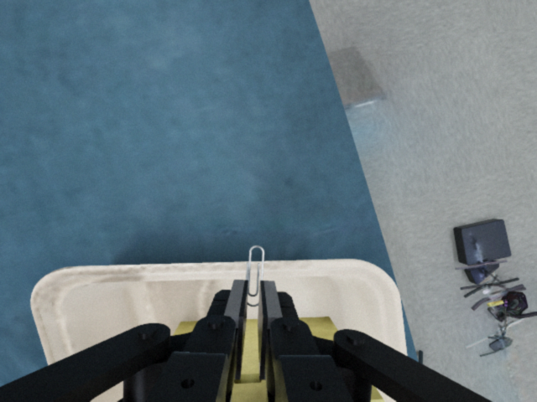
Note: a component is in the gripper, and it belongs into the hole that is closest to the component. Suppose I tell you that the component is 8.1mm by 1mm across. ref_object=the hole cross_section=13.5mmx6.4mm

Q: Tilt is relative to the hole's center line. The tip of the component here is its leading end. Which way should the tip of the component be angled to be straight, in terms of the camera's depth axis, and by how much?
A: Toward the camera, 7.1°
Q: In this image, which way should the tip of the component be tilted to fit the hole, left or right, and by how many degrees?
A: Right, 3.5 degrees
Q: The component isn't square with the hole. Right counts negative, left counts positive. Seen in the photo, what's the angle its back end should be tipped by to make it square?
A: 3.5°
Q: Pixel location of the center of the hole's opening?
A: [247, 378]
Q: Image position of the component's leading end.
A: [252, 306]
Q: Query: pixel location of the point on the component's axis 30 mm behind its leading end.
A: [256, 245]
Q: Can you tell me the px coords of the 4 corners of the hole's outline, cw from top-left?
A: [233, 374], [261, 373], [262, 382], [233, 383]
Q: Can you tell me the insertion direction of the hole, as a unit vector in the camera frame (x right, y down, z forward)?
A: [0.01, 1.00, 0.01]
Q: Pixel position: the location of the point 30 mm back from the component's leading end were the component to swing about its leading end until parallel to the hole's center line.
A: [252, 243]
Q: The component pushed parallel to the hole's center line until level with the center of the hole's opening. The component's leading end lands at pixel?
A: [253, 378]
